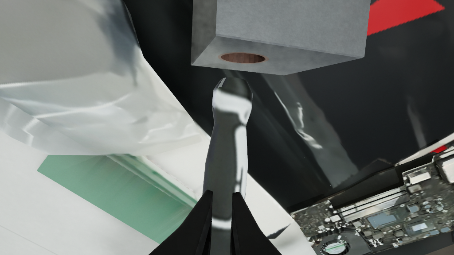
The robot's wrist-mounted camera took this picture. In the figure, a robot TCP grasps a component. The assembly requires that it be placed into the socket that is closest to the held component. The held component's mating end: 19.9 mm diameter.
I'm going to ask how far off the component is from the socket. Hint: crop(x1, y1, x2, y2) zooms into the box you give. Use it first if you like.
crop(130, 45, 340, 255)
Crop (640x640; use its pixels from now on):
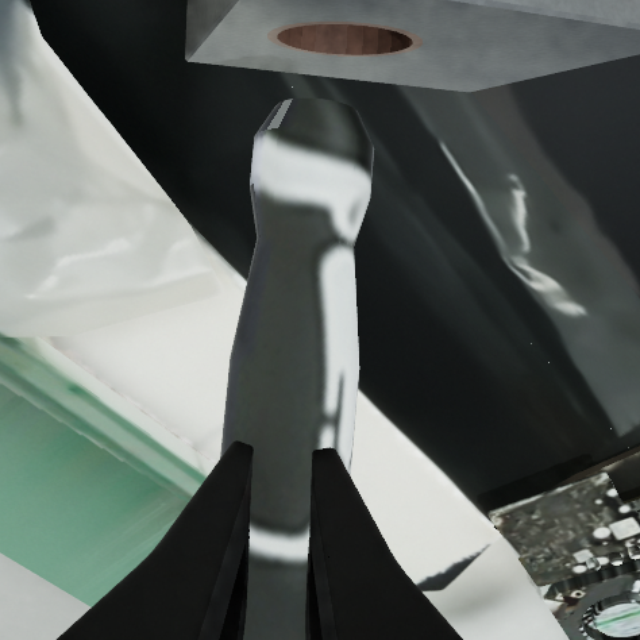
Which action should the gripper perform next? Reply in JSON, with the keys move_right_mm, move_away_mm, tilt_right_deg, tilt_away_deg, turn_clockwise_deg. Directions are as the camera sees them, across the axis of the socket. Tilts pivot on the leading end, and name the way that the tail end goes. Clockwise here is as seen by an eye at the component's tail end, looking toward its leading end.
{"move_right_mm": 3.9, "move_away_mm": -0.1, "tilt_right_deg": 1, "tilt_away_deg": 10, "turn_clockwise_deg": 0}
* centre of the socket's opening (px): (344, 41)
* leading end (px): (316, 111)
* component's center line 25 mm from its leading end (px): (303, 260)
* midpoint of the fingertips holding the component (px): (282, 470)
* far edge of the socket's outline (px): (342, 54)
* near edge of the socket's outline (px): (346, 24)
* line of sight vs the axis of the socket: 78°
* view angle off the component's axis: 73°
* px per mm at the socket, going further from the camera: 1.4
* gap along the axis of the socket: 11.7 mm
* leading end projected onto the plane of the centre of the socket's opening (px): (321, 40)
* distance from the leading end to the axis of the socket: 3.9 mm
